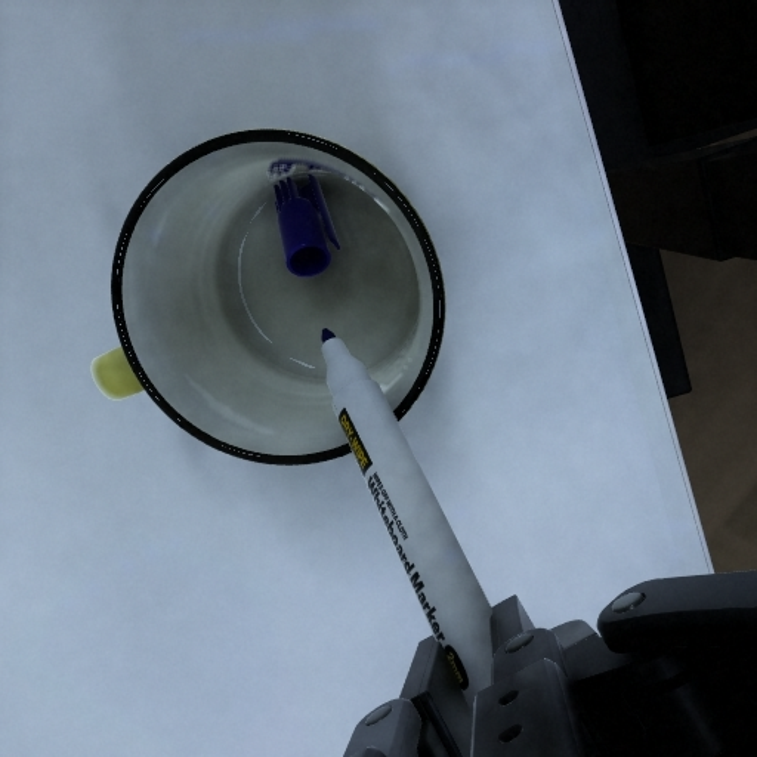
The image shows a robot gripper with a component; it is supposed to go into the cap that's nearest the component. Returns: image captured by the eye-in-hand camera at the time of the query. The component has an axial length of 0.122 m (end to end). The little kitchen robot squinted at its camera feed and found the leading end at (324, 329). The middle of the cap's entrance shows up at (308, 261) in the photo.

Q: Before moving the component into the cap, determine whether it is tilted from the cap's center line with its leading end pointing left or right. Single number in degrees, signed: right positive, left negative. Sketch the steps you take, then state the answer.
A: Leading end at (324, 329)
50 mm back along its center line: (384, 456)
If it were straight, that would be at (358, 467)
The difference has a component of 27.4 px right
At about 3.69 px/mm, that's 27.4 / 3.69 = 7.4 mm
Its rear end leans asin(7.4 / 50) = 9° that way, so its leading end points left
So: -9
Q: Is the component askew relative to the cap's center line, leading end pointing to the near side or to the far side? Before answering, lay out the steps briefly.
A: If it were straight, the component would be seen about 50° from end-on
It's seen about 49° from end-on
Its rear end leans 50 - 49 = 1° to the near side, so its leading end points to the far side
So: Far side
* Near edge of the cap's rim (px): (305, 247)
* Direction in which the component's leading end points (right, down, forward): [-0.37, -0.73, 0.57]
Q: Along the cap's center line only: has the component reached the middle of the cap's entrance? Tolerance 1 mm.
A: No
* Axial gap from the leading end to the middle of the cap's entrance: 33.3 mm
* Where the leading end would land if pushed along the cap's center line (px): (306, 257)
